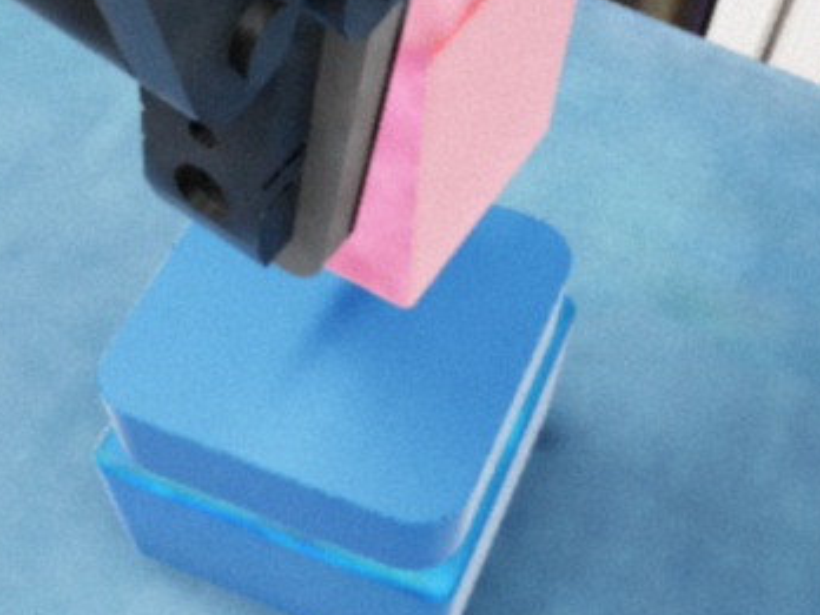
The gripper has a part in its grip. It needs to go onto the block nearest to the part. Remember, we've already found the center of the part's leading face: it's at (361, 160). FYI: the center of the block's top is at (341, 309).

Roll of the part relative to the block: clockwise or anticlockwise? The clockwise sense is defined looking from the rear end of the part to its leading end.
Clockwise
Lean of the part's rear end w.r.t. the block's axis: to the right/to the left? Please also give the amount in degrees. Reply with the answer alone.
Right, 1.1°
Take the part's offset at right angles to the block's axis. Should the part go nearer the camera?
No
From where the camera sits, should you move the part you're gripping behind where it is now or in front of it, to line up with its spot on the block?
Behind
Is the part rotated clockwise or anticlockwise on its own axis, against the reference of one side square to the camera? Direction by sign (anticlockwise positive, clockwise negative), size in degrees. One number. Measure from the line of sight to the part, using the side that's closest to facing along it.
-31.2
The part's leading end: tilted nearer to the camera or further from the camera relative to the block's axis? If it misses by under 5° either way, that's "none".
none
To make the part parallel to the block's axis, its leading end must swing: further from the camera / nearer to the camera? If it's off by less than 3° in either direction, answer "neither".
neither
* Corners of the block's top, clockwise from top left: (252, 121), (588, 231), (451, 543), (72, 395)
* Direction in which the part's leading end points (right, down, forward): [-0.02, 0.45, 0.89]
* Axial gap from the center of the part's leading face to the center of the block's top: 32.2 mm
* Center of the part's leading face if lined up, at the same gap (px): (336, 153)
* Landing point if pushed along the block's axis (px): (362, 316)
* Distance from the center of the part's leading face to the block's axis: 3.5 mm
